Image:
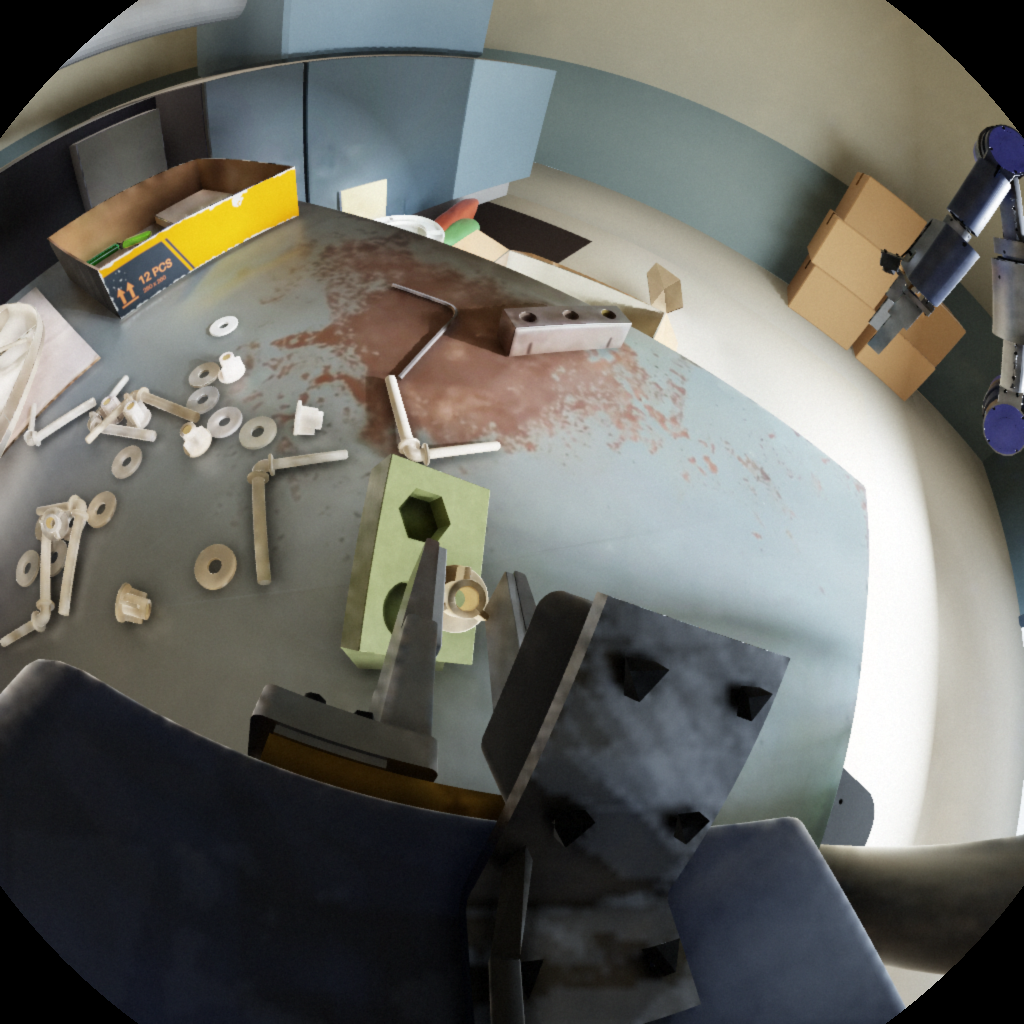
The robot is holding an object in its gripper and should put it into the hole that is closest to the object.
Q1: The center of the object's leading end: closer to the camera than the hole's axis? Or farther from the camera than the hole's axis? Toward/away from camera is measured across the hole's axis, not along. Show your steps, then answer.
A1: Leading end at [454, 598], hole at [412, 611]
Gap along the axis ≈ 24.0 mm
Pushed straight in, it lands at [422, 601]
Its miss has a component of 11.5 px farther from the camera
Scale that way ≈ 2.25 px/mm
Offset = 11.5 / 2.25 = 5.1 mm
So: farther
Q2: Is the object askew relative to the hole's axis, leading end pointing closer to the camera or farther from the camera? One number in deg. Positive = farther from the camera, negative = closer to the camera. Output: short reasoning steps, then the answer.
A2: If it were straight, the object would be seen about 32° from end-on
It's seen about 13° from end-on
Its tail end leans 32 - 13 = 19° closer to the camera, so its leading end points farther from the camera
So: 19
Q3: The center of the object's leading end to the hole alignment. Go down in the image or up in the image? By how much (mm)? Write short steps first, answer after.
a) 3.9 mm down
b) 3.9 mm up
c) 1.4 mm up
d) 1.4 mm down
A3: Leading end at [454, 598], hole at [412, 611]
Gap along the axis ≈ 24.0 mm
Pushed straight in, it lands at [422, 601]
Its miss has a component of 9.8 px up in the image
Scale that way ≈ 2.52 px/mm
Offset = 9.8 / 2.52 = 3.9 mm
So: a
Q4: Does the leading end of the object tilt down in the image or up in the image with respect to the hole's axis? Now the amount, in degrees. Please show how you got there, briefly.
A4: Leading end at [454, 598]
10 mm back along its center line: [460, 598]
If it were straight, that would be at [469, 597]
The difference has a component of 0.8 px down in the image
At about 3.0 px/mm, that's 0.8 / 3.0 = 0.3 mm
Its tail end leans asin(0.3 / 10) = 2° that way, so its leading end points up in the image
So: up, 2°
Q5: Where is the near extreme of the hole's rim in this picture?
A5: [382, 613]
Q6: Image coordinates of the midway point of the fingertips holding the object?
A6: [466, 580]
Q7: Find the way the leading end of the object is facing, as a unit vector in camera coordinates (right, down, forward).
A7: [-0.34, 0.19, 0.92]
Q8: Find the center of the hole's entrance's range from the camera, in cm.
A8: 17.4 cm
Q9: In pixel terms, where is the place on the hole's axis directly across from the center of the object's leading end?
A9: [442, 610]
